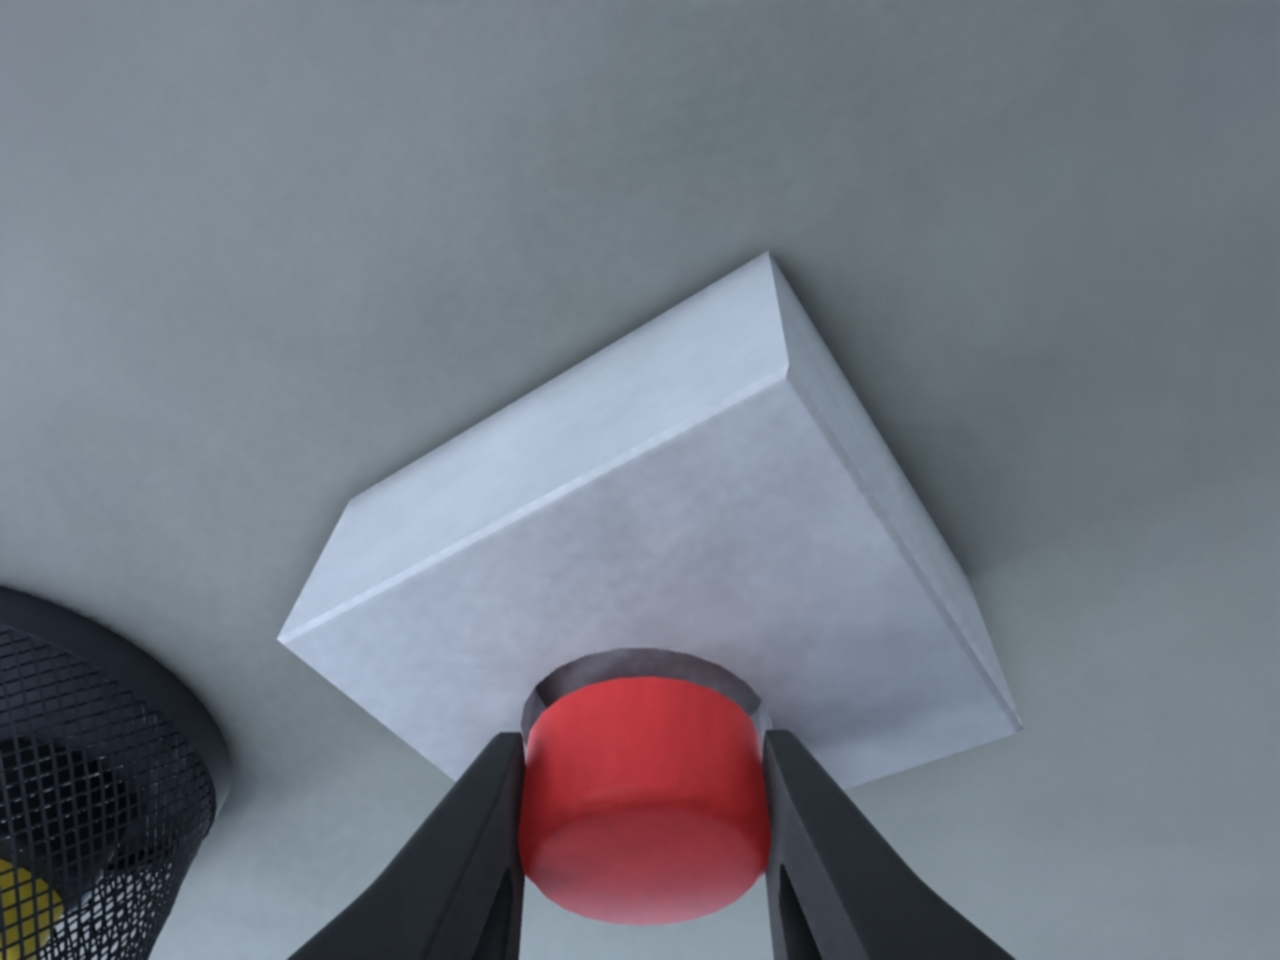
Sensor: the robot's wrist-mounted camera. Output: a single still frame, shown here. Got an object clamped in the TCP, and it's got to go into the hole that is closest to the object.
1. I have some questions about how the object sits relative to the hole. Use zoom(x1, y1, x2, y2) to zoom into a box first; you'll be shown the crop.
zoom(460, 550, 870, 960)
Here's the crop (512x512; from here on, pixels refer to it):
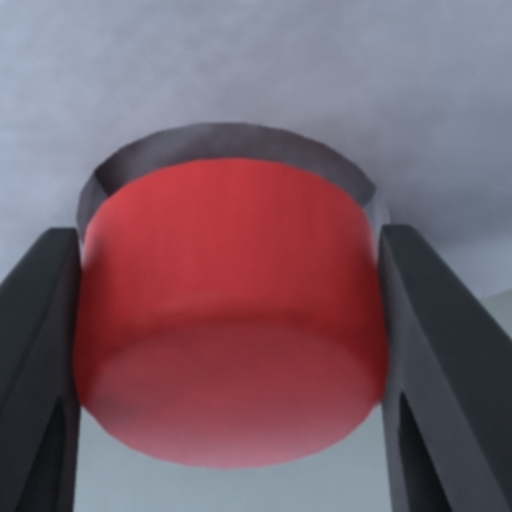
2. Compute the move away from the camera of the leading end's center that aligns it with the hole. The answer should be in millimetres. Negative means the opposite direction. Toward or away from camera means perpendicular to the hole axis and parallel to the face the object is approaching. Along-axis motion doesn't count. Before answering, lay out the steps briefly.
Leading end at (229, 252), hole at (232, 230)
Gap along the axis ≈ 3.3 mm
Pushed straight in, it lands at (230, 227)
Its miss has a component of 3.6 px nearer to the camera
Scale that way ≈ 5.93 px/mm
Offset = 3.6 / 5.93 = 0.6 mm
=> +0.6
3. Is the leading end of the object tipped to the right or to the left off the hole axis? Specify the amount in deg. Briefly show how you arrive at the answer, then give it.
Leading end at (229, 252)
10 mm back along its center line: (230, 341)
If it were straight, that would be at (224, 339)
The difference has a component of 6.3 px to the right
At about 10.3 px/mm, that's 6.3 / 10.3 = 0.6 mm
Its back end leans asin(0.6 / 10) = 3° that way, so its leading end points to the left
=> left, 3 degrees
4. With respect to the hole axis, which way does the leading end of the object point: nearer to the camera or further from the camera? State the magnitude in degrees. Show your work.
Leading end at (229, 252)
10 mm back along its center line: (230, 341)
If it were straight, that would be at (224, 339)
The difference has a component of 1.5 px further from the camera
At about 5.92 px/mm, that's 1.5 / 5.92 = 0.3 mm
Its back end leans asin(0.3 / 10) = 2° that way, so its leading end points nearer to the camera
=> nearer, 2 degrees
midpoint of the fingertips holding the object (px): (229, 273)
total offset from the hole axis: 0.6 mm
